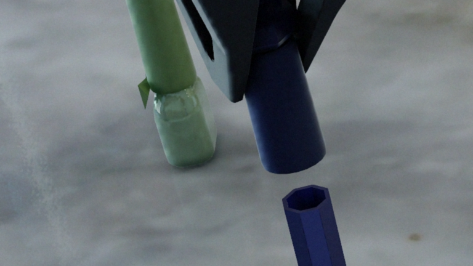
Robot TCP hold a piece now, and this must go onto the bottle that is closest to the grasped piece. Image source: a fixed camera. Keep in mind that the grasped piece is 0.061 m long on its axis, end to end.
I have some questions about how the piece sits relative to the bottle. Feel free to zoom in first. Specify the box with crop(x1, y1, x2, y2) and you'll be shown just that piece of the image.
crop(150, 0, 400, 250)
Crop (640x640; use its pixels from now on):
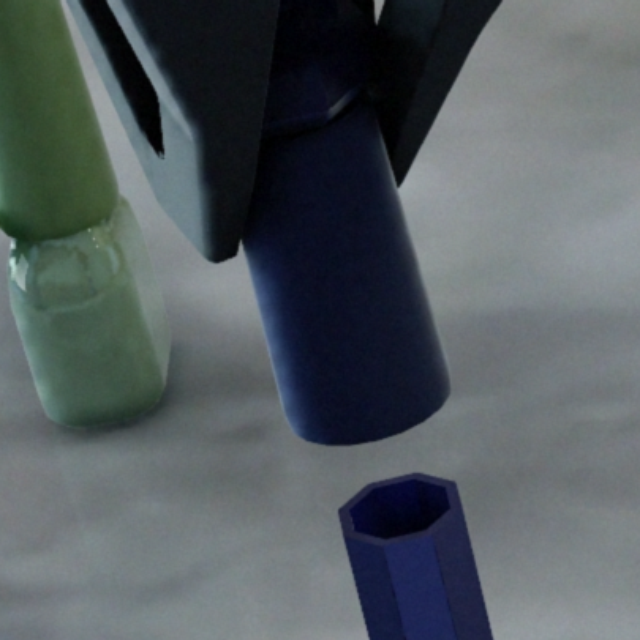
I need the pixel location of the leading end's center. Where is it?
(369, 401)
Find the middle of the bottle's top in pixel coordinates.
(399, 508)
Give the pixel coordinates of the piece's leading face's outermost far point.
(359, 363)
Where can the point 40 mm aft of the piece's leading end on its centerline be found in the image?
(290, 108)
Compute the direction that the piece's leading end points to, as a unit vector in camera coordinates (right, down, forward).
[0.25, 0.86, 0.44]
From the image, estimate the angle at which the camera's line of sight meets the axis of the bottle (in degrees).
58.1 degrees
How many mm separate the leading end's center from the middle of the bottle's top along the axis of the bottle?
15.4 mm
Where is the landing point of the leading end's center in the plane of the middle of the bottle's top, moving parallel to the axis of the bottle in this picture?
(397, 506)
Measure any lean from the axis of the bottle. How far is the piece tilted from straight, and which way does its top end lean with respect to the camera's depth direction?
2.8 degrees, top end away from the camera
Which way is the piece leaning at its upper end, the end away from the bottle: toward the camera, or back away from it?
Back away from it
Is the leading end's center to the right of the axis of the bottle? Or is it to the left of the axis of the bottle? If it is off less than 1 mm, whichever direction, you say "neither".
neither
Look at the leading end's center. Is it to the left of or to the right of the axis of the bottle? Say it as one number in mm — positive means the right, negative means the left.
-0.2
